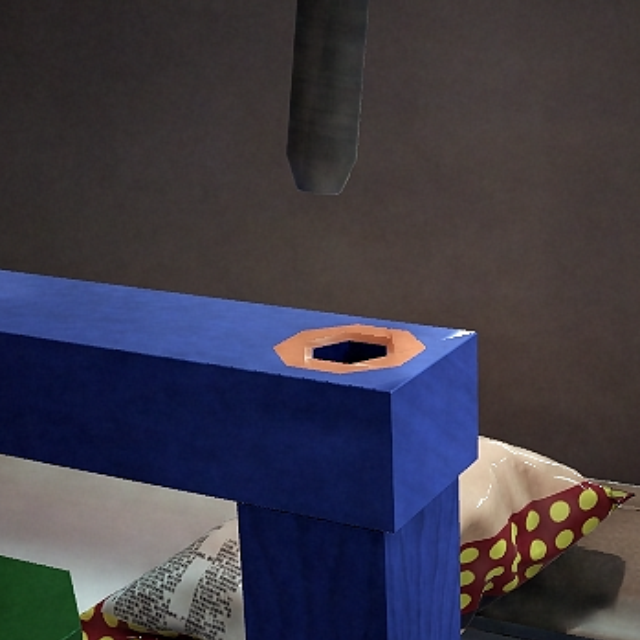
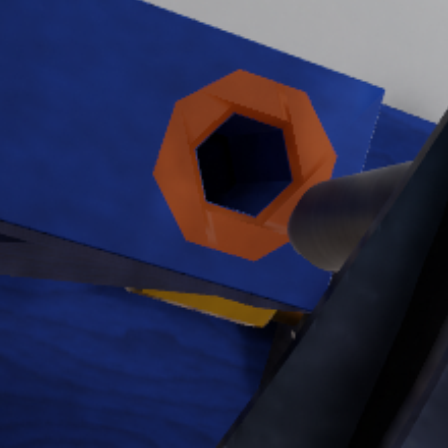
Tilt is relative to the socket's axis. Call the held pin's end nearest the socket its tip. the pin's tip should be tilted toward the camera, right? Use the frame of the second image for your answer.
no
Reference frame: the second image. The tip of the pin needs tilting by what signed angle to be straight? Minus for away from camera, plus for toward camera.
-6°
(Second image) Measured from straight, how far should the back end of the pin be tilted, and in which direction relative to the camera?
6°, toward the camera
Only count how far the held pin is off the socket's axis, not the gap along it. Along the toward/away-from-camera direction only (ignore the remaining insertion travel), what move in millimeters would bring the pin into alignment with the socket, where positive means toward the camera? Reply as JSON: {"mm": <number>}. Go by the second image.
{"mm": -2.1}
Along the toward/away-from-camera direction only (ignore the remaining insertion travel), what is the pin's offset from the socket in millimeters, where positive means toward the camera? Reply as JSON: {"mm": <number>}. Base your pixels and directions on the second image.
{"mm": 2.1}
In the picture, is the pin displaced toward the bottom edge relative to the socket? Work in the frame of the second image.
Yes
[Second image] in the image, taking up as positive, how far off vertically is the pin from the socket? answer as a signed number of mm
-7.8 mm
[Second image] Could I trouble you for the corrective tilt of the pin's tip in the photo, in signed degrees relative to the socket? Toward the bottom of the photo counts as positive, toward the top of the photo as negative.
-5°
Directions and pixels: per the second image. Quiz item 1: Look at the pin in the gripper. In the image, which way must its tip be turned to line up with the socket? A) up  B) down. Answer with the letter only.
A
